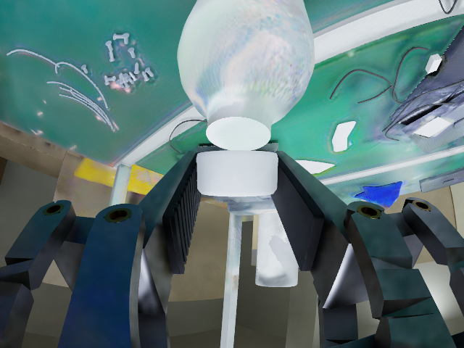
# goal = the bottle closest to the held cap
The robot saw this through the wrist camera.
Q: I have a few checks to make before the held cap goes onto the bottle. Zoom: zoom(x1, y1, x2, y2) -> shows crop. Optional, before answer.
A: zoom(140, 90, 280, 230)
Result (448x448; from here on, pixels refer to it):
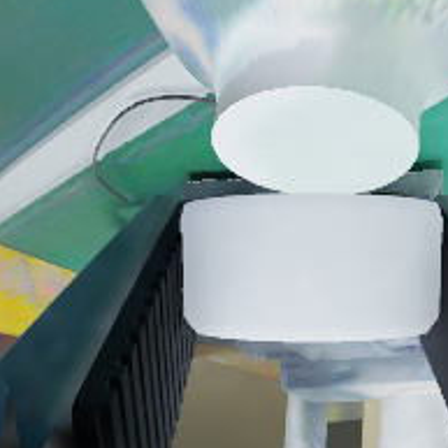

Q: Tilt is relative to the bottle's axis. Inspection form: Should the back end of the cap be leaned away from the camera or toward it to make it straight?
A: The back end should be leaned 22° toward the camera.
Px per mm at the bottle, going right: 6.9
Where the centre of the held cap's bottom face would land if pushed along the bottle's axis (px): [315, 147]

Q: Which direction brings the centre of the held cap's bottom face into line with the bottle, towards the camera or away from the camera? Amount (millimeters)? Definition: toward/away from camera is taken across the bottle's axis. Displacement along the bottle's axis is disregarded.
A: 0.2 mm away
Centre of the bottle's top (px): [314, 147]
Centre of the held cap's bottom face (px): [311, 206]

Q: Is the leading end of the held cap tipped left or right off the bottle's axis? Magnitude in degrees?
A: 4 degrees left
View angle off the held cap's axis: 85 degrees
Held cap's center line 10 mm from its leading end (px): [311, 279]
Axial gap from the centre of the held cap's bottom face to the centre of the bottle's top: 9.7 mm
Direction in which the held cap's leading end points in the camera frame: [0.00, -1.00, 0.00]

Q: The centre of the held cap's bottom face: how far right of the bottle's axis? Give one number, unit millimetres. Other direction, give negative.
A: 0.0
